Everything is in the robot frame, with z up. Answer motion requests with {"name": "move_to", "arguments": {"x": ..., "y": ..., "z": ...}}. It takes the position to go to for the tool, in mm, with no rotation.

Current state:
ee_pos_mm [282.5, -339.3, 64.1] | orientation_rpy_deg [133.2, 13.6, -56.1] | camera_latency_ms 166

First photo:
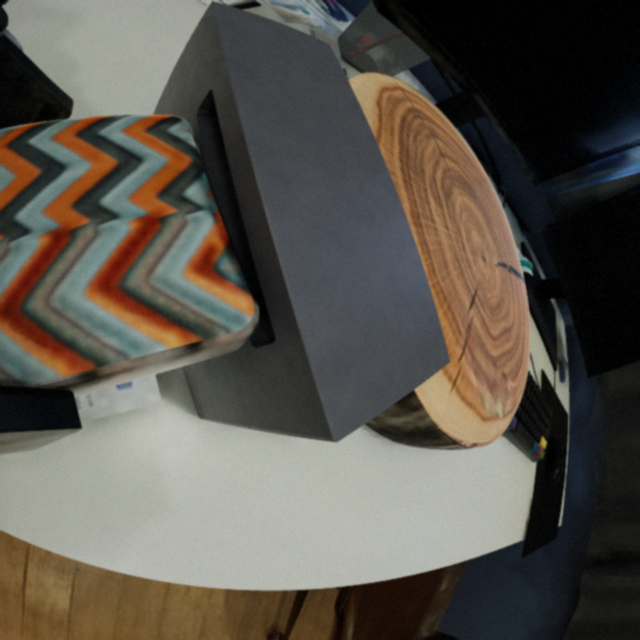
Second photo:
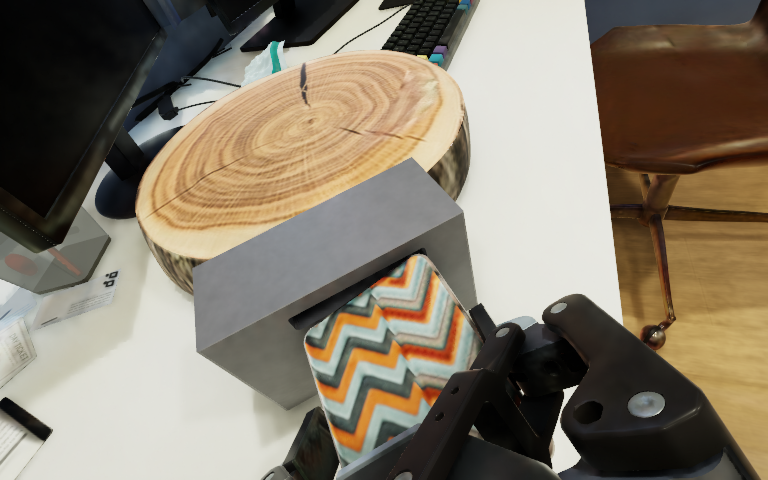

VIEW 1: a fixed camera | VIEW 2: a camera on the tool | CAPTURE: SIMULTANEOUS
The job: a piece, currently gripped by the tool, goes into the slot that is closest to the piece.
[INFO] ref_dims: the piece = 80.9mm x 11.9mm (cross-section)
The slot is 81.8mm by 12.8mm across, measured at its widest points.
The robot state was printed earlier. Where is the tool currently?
[282.5, -339.3, 64.1]
